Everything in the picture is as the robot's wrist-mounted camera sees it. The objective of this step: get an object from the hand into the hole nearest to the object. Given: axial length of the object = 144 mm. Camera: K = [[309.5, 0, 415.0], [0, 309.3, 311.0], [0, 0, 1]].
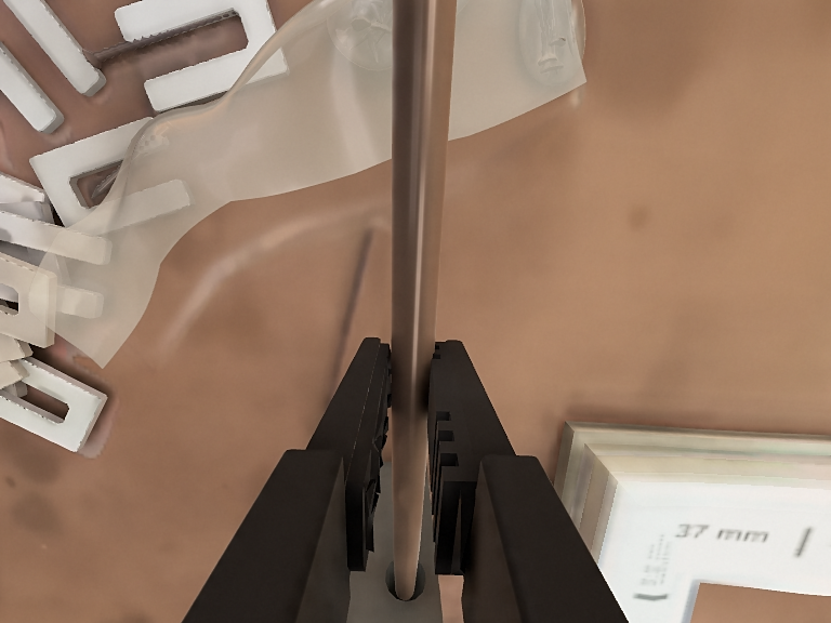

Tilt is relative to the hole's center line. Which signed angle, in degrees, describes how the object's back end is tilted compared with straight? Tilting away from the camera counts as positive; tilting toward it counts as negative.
-7°
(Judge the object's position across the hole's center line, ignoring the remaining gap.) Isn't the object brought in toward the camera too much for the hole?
Yes
